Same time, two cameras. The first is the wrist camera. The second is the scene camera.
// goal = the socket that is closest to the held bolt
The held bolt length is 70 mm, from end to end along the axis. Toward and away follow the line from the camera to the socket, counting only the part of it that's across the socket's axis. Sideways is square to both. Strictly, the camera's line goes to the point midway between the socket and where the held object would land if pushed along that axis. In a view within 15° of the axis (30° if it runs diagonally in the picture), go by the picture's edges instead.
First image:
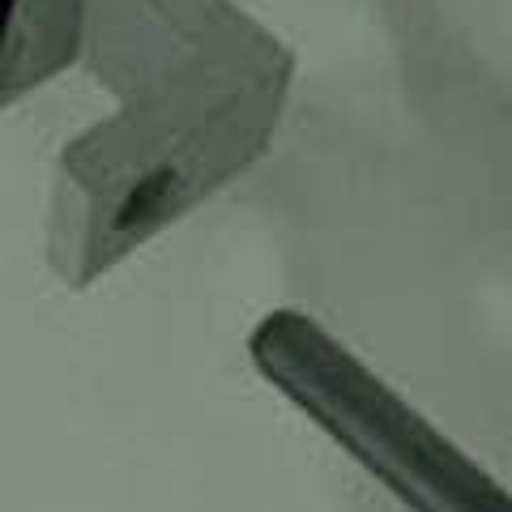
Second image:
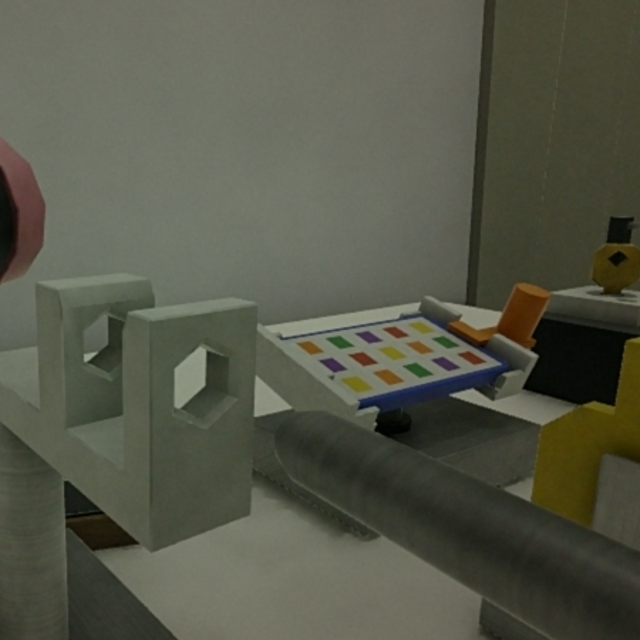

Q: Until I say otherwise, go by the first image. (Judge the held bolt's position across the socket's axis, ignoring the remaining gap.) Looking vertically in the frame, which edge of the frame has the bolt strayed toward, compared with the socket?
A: The bottom edge
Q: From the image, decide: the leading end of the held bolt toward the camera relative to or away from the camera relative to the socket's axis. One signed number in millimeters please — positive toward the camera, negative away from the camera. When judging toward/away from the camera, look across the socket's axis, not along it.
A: -3
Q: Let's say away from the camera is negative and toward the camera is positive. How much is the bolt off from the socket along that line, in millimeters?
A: -3 mm
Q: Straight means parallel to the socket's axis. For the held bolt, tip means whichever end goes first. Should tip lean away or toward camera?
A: away
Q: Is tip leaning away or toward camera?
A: toward
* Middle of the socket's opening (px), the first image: [150, 200]
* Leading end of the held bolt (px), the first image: [263, 326]
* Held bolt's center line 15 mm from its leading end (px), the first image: [366, 418]
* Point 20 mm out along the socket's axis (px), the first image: [280, 319]
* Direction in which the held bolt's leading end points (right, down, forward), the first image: [-0.73, -0.63, 0.26]
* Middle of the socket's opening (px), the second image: [206, 384]
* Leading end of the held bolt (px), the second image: [292, 436]
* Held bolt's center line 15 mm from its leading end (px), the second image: [419, 503]
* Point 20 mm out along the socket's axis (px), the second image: [326, 435]
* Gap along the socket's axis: 18 mm
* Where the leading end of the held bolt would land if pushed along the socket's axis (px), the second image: [186, 388]
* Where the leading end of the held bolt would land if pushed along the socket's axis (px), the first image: [145, 218]
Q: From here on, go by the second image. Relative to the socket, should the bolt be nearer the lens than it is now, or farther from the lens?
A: Farther
